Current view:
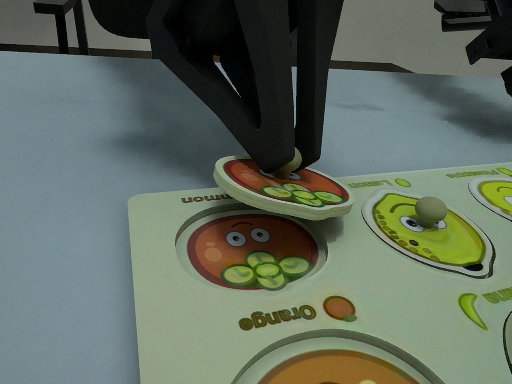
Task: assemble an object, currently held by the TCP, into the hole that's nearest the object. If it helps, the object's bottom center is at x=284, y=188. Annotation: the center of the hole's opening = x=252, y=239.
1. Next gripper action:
Tilt the object's tail end 7° left and 11° closer to the camera, pivoting on its bottom. Move the object 8.4 mm left and 15.6 mm closer to the camera. Then push it straight in.
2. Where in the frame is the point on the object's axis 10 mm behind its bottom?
x=291, y=163
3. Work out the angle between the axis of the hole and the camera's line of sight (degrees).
50
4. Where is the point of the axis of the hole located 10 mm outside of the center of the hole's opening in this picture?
x=255, y=217
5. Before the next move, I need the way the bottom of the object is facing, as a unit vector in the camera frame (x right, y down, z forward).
[-0.24, 0.90, 0.36]
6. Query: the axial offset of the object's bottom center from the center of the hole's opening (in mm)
13.9
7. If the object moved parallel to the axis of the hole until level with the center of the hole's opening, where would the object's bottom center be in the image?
x=278, y=218
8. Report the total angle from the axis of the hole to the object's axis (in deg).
13
